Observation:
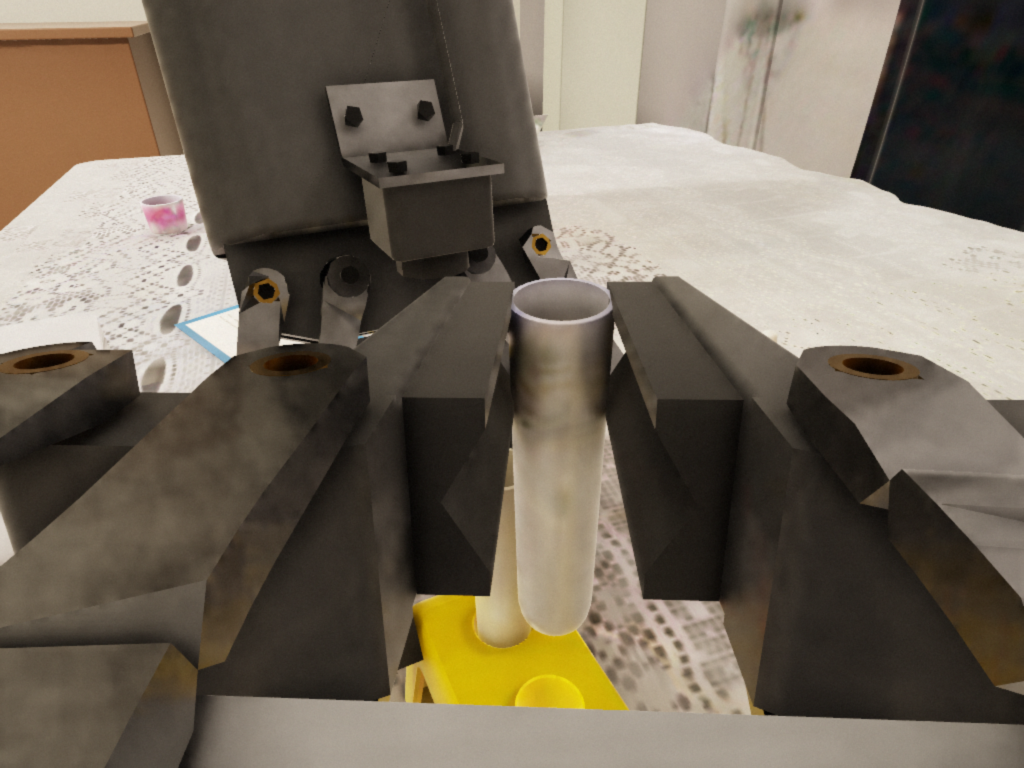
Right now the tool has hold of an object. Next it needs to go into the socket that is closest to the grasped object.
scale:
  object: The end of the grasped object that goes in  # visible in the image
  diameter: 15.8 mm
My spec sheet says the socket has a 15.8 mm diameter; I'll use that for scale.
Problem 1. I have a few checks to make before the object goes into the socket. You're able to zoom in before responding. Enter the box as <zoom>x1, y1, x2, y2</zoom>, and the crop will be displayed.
<zoom>360, 348, 780, 768</zoom>
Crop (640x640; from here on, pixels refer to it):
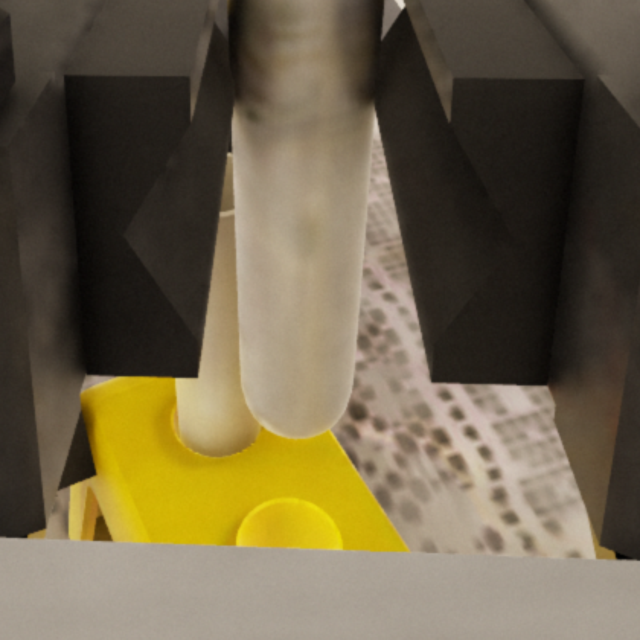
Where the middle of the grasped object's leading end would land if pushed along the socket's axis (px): (290, 532)
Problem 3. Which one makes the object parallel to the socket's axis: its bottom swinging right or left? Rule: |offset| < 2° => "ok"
ok
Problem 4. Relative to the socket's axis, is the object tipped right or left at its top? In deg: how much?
Left, 1°
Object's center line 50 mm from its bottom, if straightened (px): (308, 122)
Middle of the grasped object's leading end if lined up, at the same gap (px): (294, 419)
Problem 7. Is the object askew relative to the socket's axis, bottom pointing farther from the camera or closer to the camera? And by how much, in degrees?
Farther, 1°
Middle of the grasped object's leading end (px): (296, 405)
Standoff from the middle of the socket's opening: 30.5 mm
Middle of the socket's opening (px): (289, 546)
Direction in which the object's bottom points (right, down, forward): [0.02, 0.84, 0.54]
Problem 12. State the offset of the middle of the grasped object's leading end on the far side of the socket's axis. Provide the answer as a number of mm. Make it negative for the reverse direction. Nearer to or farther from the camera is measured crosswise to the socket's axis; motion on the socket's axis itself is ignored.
+2.3
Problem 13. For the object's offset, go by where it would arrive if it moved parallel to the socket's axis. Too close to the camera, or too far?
Too far.
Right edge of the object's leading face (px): (342, 408)
